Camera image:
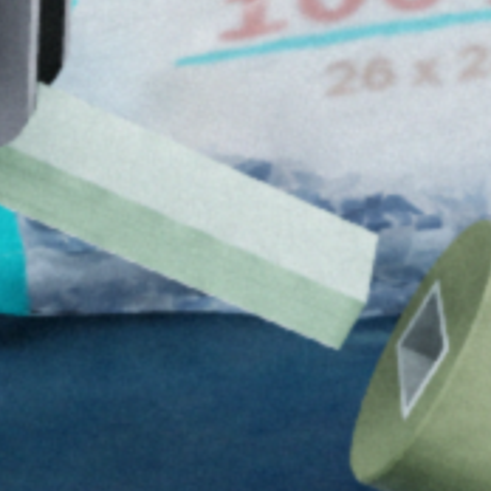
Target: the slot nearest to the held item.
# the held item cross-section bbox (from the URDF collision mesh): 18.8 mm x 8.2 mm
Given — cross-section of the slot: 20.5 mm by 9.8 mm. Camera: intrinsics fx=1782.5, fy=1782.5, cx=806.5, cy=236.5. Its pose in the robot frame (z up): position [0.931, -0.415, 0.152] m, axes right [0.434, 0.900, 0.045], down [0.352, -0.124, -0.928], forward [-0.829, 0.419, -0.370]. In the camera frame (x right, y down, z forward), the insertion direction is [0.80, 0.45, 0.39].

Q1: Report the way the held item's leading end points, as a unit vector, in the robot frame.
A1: [0.22, 0.85, -0.48]

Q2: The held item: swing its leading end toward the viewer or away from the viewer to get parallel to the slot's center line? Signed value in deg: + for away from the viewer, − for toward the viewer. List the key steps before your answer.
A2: If it were straight, the held item would be seen about 78° from end-on
It's seen about 81° from end-on
Its rear end leans 81 - 78 = 3° away from the viewer, so its leading end points toward the viewer
Answer: +3

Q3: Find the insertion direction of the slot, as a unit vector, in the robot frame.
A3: [0.18, 0.83, -0.52]

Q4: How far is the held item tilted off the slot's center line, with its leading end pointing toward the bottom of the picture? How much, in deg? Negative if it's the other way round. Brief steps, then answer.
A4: Leading end at x=358, y=290
30 mm back along its center line: x=144, y=196
If it were straight, that would be at x=149, y=189
The difference has a component of 7.6 px toward the bottom of the picture
At about 7.81 px/mm, that's 7.6 / 7.81 = 1.0 mm
Its rear end leans asin(1.0 / 30) = 2° that way, so its leading end points toward the top of the picture
Answer: -2

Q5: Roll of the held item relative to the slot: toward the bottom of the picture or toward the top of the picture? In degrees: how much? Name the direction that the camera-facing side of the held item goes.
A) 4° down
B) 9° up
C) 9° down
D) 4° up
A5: C

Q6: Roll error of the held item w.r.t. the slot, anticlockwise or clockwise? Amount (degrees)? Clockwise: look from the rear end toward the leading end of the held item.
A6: Clockwise, 9°

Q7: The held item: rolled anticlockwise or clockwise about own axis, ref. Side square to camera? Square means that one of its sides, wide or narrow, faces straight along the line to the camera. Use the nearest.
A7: Clockwise
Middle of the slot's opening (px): x=421, y=346
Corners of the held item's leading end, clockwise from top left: x=377, y=235, x=366, y=302, x=338, y=349, x=351, y=280
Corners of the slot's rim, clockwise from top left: x=435, y=288, x=444, y=348, x=406, y=409, x=400, y=345
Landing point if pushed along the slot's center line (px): x=425, y=323
